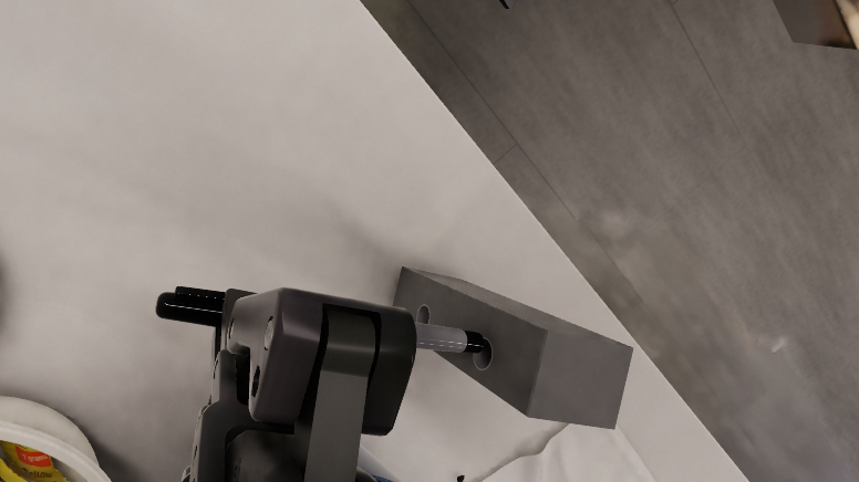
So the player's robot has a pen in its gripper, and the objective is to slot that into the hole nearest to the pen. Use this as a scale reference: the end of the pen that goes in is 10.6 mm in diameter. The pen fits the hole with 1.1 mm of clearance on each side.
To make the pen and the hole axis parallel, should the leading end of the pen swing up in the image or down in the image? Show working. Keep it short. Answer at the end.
Leading end at [478, 342]
50 mm back along its center line: [377, 330]
If it were straight, that would be at [375, 323]
The difference has a component of 6.3 px down in the image
At about 2.51 px/mm, that's 6.3 / 2.51 = 2.5 mm
Its rear end leans asin(2.5 / 50) = 3° that way, so its leading end points up in the image
So: down

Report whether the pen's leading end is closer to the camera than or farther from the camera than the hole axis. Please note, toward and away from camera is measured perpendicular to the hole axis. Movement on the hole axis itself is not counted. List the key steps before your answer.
Leading end at [478, 342], hole at [482, 353]
Gap along the axis ≈ 1.4 mm
Pushed straight in, it lands at [480, 343]
Its miss has a component of 2.7 px farther from the camera
Scale that way ≈ 1.42 px/mm
Offset = 2.7 / 1.42 = 1.9 mm
So: farther

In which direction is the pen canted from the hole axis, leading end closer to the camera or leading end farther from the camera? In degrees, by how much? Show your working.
If it were straight, the pen would be seen about 55° from end-on
It's seen about 52° from end-on
Its rear end leans 55 - 52 = 3° closer to the camera, so its leading end points farther from the camera
So: 3 degrees farther

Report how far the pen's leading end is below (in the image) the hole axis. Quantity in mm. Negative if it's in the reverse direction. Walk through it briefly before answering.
Leading end at [478, 342], hole at [482, 353]
Gap along the axis ≈ 1.4 mm
Pushed straight in, it lands at [480, 343]
Its miss has a component of 9.7 px up in the image
Scale that way ≈ 2.37 px/mm
Offset = 9.7 / 2.37 = 4.1 mm
So: -4.1

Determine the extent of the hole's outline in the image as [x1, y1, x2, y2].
[473, 338, 491, 368]

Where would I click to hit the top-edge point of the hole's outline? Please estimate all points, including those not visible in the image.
[484, 338]

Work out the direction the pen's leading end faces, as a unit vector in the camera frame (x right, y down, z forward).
[0.92, 0.20, 0.34]

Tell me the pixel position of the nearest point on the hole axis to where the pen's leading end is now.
[479, 353]

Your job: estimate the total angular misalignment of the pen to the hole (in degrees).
4
